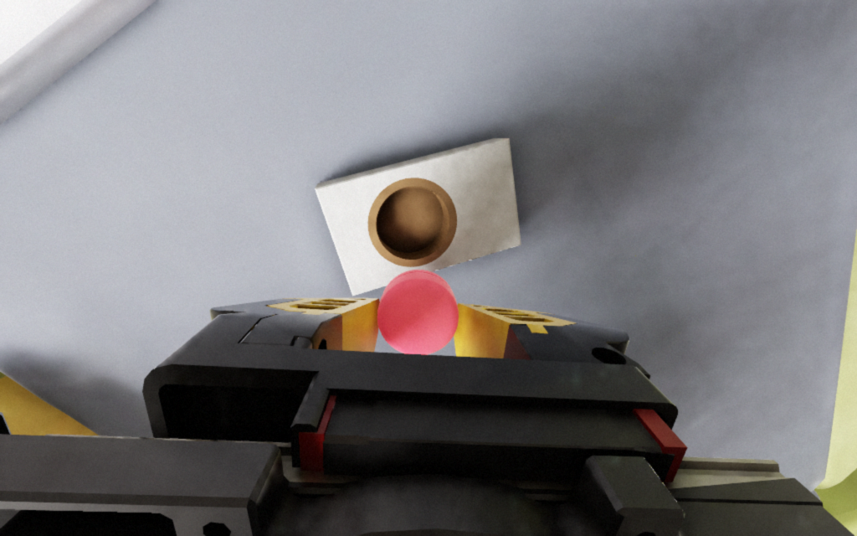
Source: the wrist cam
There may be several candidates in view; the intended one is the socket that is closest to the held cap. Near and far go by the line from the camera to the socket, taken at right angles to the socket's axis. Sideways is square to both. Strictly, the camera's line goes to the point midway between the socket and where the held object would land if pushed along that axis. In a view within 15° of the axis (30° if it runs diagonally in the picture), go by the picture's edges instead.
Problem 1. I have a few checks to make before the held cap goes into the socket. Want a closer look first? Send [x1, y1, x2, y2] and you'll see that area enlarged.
[300, 80, 620, 400]
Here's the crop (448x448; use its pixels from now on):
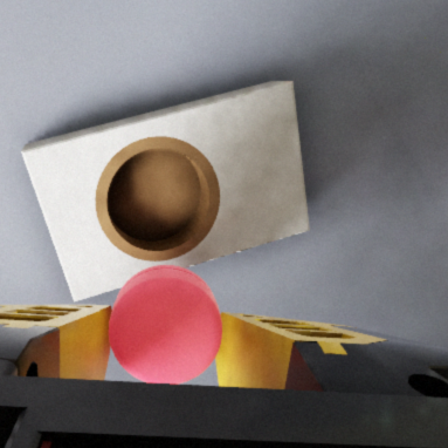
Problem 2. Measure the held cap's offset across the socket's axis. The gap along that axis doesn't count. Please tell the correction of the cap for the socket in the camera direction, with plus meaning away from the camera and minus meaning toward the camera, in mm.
-26.7 mm
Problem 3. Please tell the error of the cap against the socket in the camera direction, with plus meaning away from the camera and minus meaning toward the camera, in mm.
+26.7 mm
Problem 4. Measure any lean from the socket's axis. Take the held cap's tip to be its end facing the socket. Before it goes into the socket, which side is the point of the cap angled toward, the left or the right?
It's angled toward the right.
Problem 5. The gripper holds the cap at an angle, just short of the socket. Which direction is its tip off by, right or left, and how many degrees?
Right, 6.8 degrees
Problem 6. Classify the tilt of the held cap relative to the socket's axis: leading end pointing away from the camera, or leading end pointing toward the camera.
Away
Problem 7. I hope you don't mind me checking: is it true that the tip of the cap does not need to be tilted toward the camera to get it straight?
No
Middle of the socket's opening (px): (159, 201)
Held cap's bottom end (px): (165, 314)
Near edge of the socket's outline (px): (134, 155)
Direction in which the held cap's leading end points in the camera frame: [-0.03, -0.24, 0.97]
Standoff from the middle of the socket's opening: 16.0 mm
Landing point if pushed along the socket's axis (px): (156, 292)
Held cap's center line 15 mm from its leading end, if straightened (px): (176, 339)
